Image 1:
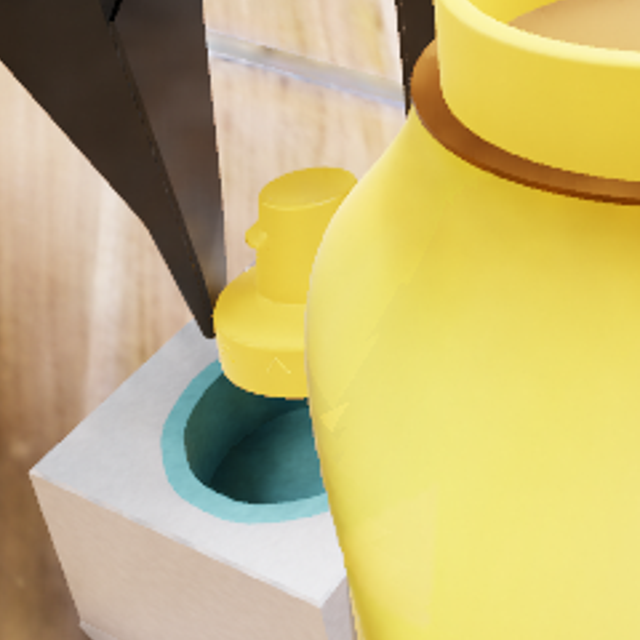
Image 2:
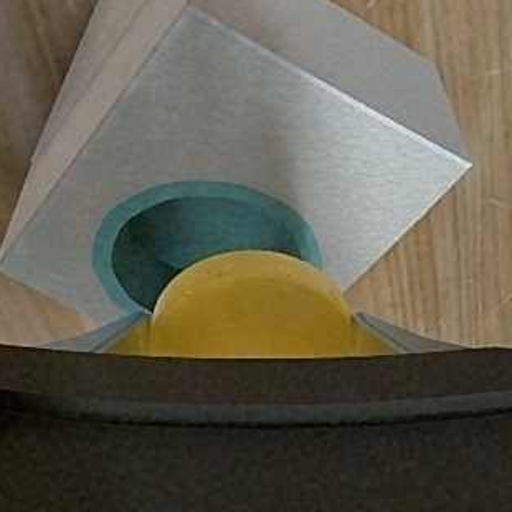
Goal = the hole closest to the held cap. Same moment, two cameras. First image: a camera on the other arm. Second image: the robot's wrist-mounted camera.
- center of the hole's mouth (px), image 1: (295, 415)
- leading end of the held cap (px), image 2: (251, 331)
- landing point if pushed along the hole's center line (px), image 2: (251, 268)
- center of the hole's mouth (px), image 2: (206, 266)
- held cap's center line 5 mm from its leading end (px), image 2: (251, 345)
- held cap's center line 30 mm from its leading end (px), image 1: (307, 188)
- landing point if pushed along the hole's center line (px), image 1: (347, 411)

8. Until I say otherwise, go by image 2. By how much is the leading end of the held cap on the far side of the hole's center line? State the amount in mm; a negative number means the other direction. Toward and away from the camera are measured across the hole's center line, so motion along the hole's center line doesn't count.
0

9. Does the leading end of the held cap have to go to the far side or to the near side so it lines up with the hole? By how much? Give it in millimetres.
0 mm
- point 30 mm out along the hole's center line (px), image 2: (199, 371)
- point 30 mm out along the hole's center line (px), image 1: (266, 295)
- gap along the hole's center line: 19 mm

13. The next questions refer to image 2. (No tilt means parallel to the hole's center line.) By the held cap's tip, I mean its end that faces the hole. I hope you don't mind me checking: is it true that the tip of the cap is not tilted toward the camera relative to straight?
Yes

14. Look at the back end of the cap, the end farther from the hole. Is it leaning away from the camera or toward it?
Toward it
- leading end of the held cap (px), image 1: (331, 337)

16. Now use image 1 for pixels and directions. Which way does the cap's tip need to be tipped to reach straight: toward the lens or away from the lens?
Away from the lens, by 13°.

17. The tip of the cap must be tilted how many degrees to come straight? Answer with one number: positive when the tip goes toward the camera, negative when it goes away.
-13°

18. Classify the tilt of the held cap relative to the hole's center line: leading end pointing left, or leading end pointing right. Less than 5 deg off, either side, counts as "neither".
neither

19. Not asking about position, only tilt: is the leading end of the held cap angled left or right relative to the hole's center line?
left

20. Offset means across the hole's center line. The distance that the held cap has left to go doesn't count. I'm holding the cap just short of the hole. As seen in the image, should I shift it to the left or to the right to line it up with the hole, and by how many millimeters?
To the left, 10 mm

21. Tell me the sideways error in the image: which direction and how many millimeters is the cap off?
Right, 10 mm
